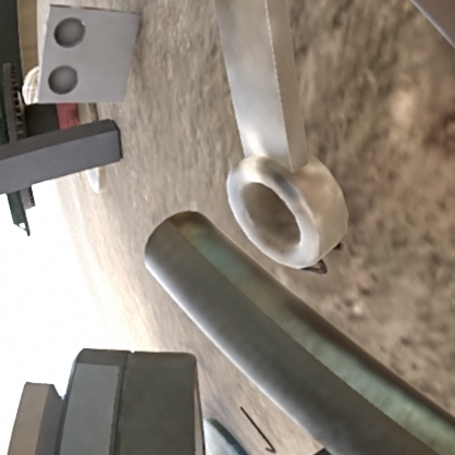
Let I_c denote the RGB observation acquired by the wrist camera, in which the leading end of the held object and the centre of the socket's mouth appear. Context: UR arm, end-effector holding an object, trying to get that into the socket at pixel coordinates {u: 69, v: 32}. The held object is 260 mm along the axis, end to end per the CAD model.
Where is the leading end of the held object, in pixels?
(177, 242)
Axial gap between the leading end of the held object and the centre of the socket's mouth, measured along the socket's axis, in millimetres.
Hard to tell when looking along the axis: probably 255 to 294 mm. A side view would settle it.
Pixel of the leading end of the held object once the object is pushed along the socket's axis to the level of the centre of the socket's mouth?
(66, 52)
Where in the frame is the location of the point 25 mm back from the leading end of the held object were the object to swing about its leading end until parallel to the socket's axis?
(210, 290)
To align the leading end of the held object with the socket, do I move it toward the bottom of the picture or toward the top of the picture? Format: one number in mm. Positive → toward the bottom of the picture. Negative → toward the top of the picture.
-15
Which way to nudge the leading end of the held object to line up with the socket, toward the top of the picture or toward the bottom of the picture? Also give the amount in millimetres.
15 mm up
